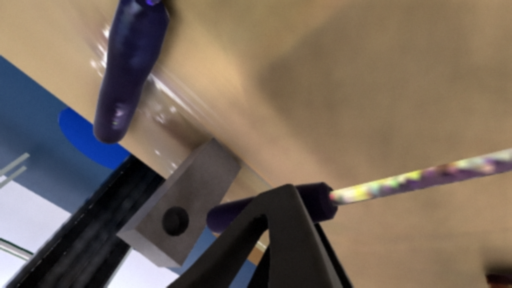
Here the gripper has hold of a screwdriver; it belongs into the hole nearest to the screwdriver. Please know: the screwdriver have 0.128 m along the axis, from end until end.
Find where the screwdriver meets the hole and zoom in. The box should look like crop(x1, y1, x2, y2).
crop(140, 180, 240, 280)
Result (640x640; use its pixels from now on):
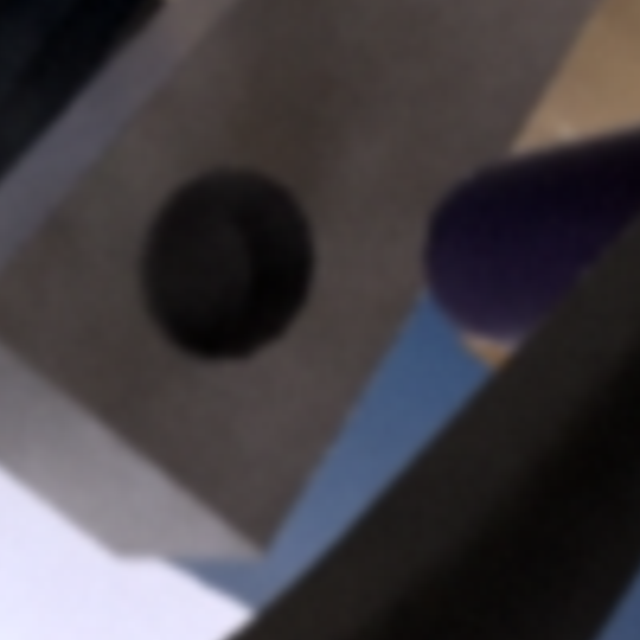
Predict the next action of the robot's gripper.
Tilt the screwdriver's rear end 6 degrees nearer to the camera, pivoting on its leading end. Shift the screwdriver 4.2 mm toward the top of the picture and 2.8 mm nearer to the camera. Then push it straight in.
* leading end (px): [479, 258]
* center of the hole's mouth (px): [230, 261]
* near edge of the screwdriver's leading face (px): [413, 276]
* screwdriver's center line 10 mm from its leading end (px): [578, 238]
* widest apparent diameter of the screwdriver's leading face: 173 px
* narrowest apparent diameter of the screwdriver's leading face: 126 px
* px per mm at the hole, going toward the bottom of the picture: 12.3
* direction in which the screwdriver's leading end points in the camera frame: [-0.77, 0.32, 0.55]
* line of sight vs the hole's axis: 27 degrees
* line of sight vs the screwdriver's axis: 42 degrees
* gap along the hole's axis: 30.6 mm
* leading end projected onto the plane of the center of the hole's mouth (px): [269, 305]
